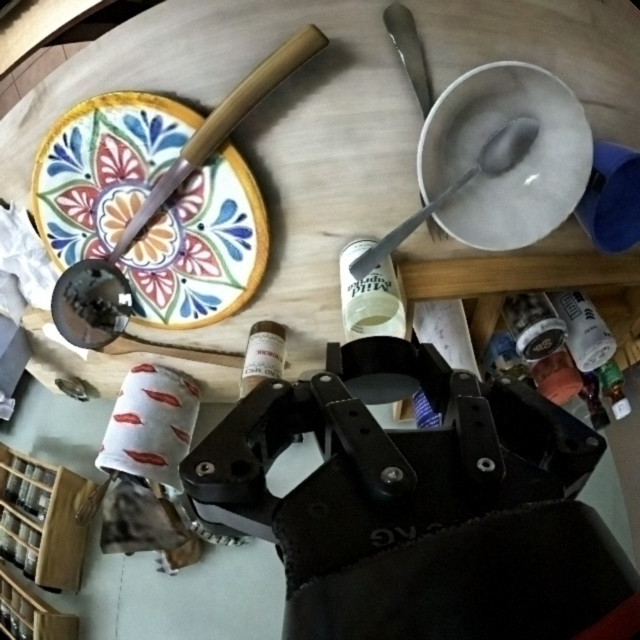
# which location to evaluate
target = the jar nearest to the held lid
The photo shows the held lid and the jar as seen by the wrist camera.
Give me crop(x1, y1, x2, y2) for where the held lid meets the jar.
crop(240, 200, 490, 450)
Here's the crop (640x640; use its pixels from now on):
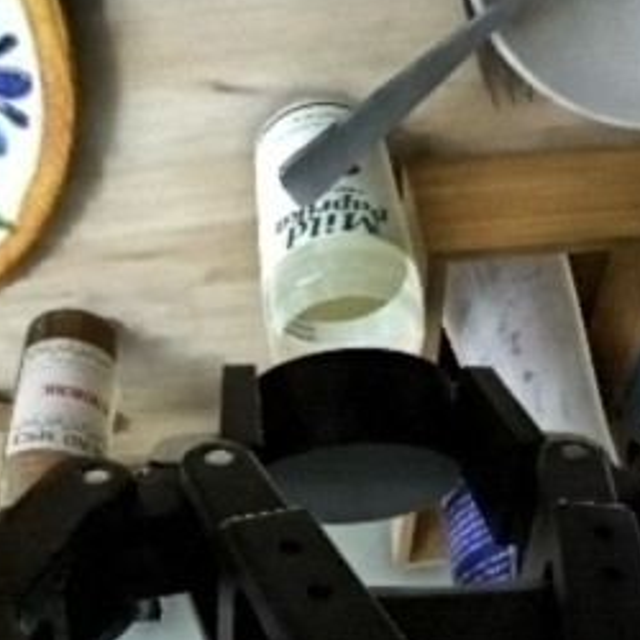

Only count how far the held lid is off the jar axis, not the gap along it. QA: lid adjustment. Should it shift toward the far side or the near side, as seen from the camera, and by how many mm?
Far side, 24.9 mm

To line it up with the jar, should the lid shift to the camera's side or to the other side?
the other side

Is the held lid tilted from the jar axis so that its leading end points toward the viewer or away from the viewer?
Toward

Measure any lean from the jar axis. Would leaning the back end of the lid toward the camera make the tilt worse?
No
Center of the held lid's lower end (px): (347, 403)
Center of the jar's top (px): (348, 345)
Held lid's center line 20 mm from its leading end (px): (353, 485)
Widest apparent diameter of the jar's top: 156 px
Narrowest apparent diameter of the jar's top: 99 px
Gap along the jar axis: 37.0 mm
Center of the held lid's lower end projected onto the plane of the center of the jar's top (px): (332, 286)
